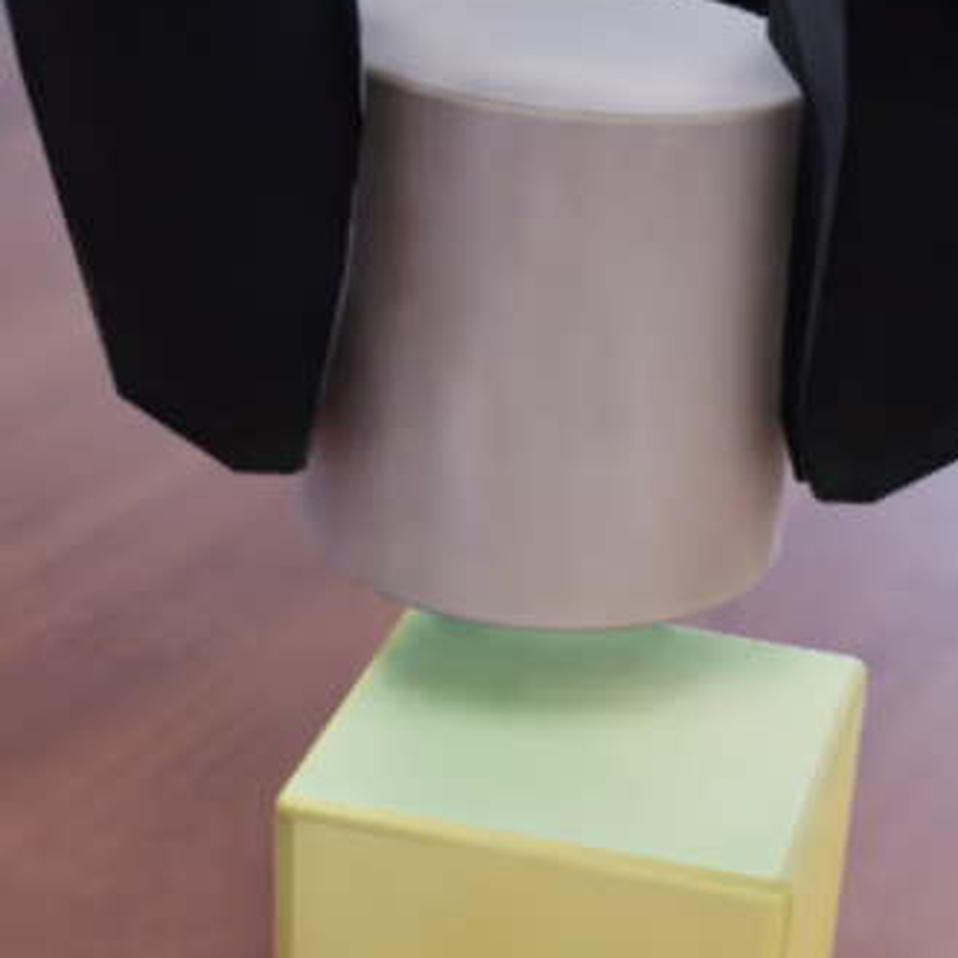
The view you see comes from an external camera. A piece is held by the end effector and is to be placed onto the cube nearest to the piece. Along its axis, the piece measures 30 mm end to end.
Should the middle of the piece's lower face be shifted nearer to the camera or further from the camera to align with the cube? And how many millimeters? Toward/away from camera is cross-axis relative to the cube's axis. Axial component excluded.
9 mm nearer
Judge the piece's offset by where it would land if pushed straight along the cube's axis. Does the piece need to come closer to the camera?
Yes.
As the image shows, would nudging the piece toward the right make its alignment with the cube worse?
No
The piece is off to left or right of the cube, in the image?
Left
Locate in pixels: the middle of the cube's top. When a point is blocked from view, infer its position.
(593, 721)
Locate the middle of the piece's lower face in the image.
(543, 526)
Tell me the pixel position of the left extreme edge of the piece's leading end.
(300, 507)
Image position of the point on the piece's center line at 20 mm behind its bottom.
(560, 211)
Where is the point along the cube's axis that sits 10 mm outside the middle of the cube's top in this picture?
(603, 574)
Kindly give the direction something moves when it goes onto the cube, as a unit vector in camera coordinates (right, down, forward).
[-0.14, 0.85, 0.51]
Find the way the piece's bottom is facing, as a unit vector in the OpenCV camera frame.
[-0.14, 0.86, 0.49]
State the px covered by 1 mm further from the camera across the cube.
8.3
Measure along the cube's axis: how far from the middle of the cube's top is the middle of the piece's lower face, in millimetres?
8 mm
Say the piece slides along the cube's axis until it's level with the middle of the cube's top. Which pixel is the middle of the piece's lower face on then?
(536, 647)
